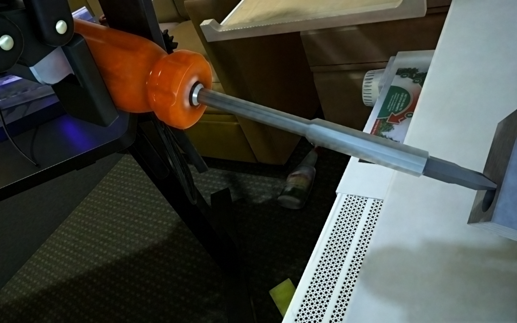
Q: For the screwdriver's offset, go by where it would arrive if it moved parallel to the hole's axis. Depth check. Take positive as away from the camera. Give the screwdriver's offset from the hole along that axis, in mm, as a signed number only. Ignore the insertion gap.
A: -8

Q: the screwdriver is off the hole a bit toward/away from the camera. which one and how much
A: toward, 8 mm

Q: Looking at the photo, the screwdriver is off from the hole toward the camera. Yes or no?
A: Yes

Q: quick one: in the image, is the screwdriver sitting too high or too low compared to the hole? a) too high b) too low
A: a

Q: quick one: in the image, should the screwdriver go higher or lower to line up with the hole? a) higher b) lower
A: b

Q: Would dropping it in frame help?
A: Yes
